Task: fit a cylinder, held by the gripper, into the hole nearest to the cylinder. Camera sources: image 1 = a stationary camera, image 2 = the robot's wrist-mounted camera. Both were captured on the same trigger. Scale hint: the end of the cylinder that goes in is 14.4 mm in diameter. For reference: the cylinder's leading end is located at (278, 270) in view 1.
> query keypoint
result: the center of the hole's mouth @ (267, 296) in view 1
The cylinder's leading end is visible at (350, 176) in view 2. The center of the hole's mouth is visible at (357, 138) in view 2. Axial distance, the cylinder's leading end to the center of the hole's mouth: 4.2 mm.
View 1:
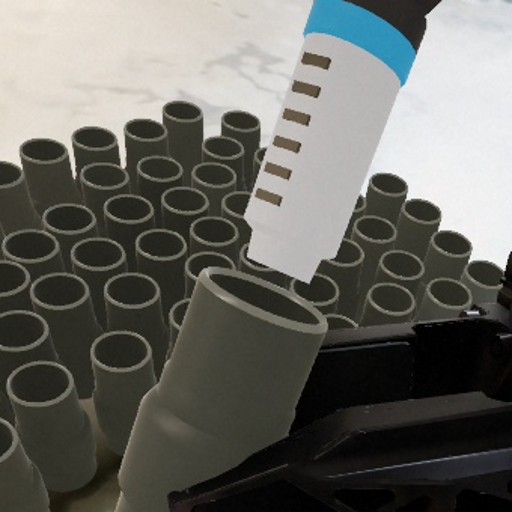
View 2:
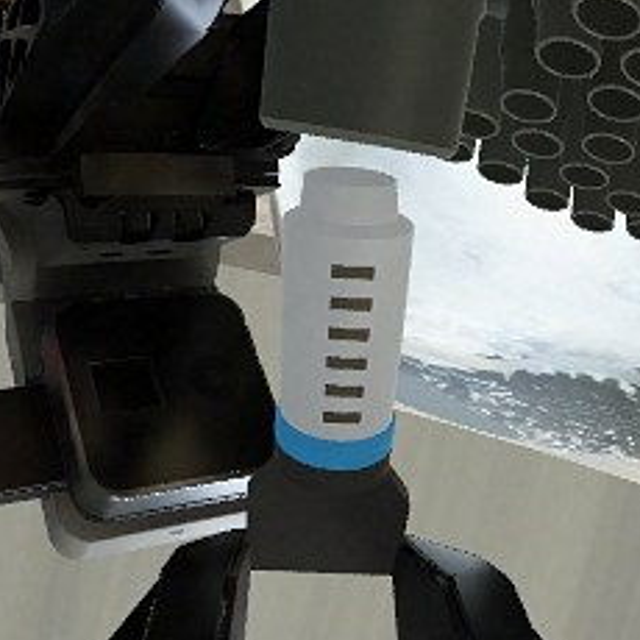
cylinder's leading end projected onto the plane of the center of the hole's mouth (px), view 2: (355, 138)
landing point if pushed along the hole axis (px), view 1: (268, 296)
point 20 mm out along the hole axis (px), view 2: (332, 311)
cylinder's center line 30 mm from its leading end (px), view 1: (353, 63)

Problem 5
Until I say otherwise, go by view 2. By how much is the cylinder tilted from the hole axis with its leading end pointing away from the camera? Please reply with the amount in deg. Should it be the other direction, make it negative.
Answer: -7.6

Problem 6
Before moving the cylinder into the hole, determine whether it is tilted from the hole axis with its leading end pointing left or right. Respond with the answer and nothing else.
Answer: left

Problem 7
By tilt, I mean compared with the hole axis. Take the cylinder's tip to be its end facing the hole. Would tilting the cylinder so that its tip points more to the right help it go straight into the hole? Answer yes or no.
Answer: yes
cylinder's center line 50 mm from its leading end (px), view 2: (325, 525)
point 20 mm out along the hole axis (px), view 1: (315, 164)
